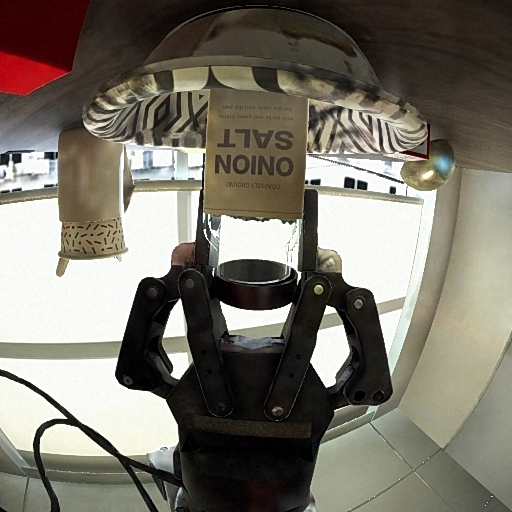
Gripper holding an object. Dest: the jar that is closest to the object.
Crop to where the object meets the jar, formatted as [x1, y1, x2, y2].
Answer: [210, 220, 350, 360]
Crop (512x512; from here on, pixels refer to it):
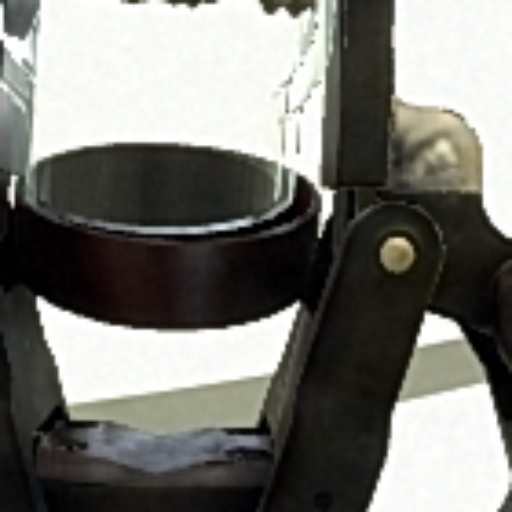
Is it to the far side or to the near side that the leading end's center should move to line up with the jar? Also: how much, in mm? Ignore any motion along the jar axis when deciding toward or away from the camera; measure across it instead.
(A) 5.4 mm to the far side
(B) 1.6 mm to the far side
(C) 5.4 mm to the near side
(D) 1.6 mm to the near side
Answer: C
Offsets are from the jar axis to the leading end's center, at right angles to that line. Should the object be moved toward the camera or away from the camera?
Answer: toward the camera
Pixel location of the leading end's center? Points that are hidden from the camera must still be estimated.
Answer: (168, 185)
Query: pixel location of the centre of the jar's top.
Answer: (153, 180)
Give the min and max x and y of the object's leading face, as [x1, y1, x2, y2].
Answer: [14, 141, 321, 244]
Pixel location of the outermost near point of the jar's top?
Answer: (149, 233)
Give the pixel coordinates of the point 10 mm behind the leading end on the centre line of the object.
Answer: (165, 250)
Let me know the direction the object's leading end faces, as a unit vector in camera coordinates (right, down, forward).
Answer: [0.05, -0.96, -0.27]
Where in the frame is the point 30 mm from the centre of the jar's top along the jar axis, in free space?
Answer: (144, 372)
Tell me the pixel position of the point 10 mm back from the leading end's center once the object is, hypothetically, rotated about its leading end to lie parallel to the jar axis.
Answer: (165, 250)
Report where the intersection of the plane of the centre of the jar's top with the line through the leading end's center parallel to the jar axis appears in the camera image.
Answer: (169, 169)
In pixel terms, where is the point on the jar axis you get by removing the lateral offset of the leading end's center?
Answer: (152, 197)
